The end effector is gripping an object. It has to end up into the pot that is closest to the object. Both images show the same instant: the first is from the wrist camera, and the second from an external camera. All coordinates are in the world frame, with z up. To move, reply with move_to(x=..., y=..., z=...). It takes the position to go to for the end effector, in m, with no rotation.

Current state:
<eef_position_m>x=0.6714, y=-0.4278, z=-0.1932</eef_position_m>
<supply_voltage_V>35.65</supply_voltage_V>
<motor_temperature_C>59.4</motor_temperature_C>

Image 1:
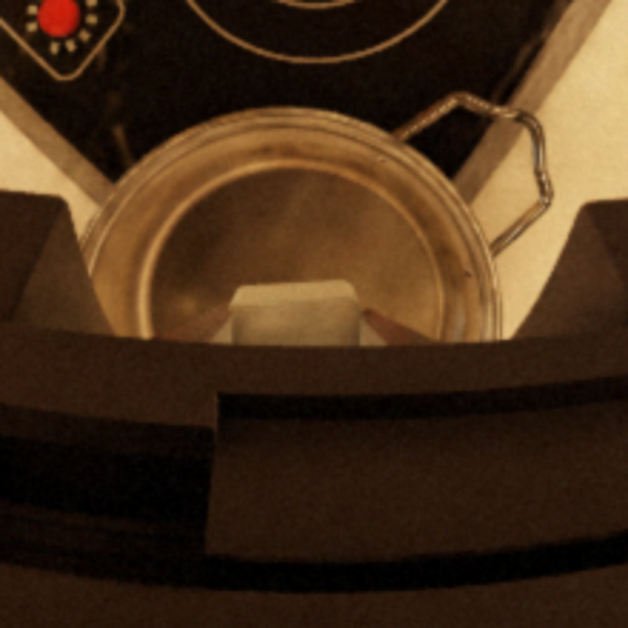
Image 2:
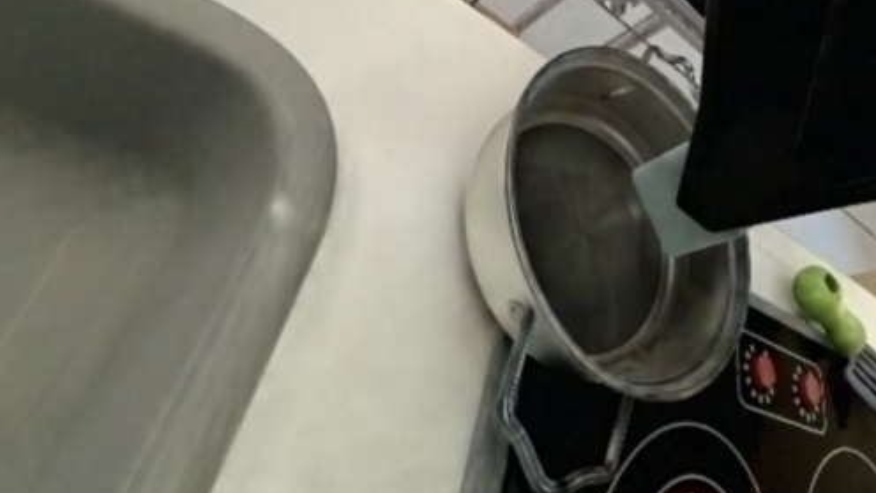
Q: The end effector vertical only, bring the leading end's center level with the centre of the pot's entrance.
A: move_to(x=0.6714, y=-0.4278, z=-0.2058)
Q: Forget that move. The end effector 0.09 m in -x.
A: move_to(x=0.5814, y=-0.4278, z=-0.1932)
